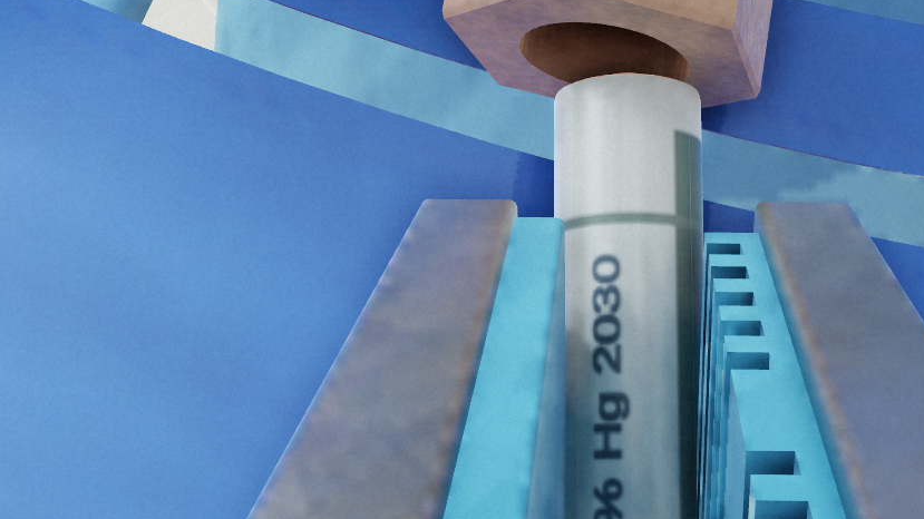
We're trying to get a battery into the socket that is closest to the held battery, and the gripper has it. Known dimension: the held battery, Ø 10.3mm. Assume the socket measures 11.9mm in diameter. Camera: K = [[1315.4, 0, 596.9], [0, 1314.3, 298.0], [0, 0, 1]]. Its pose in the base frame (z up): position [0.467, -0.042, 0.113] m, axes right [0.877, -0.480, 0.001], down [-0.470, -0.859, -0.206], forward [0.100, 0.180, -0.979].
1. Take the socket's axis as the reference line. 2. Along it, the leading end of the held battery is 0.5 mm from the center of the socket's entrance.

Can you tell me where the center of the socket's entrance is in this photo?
(604, 59)
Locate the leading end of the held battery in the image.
(627, 80)
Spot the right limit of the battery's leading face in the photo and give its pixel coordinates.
(698, 80)
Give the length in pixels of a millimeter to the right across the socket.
14.5
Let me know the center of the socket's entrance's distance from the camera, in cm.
9.2 cm
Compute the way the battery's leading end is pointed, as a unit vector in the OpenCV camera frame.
[-0.01, -0.99, 0.15]
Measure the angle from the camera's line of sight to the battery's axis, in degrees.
72°
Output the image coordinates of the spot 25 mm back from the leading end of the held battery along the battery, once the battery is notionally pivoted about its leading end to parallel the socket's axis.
(570, 430)
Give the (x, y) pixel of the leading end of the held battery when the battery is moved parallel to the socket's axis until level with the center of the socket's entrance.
(628, 73)
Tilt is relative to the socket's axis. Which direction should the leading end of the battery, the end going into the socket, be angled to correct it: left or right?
right
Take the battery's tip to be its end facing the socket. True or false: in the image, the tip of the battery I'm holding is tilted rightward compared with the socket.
False
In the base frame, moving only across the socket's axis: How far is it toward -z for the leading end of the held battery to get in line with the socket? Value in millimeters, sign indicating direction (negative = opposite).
-1.8
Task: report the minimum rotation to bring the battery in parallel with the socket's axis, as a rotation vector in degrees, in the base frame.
[-2, 2, -9]
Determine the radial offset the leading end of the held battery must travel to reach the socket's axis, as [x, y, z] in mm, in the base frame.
[-1.4, 1.0, 1.8]
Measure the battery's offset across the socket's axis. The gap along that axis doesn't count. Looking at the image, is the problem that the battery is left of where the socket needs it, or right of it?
It's right of it.
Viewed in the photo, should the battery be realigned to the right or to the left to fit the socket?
Left
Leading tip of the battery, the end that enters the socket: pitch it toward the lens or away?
Away
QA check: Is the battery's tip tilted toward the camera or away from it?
The tip is tilted 3° toward the camera.
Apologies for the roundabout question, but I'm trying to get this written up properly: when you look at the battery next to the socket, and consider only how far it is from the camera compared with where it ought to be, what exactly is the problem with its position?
It's too far from the camera
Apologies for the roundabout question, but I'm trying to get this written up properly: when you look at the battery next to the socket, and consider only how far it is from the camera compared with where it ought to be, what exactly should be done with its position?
Move it closer to the camera
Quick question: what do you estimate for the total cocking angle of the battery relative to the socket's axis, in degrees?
10°
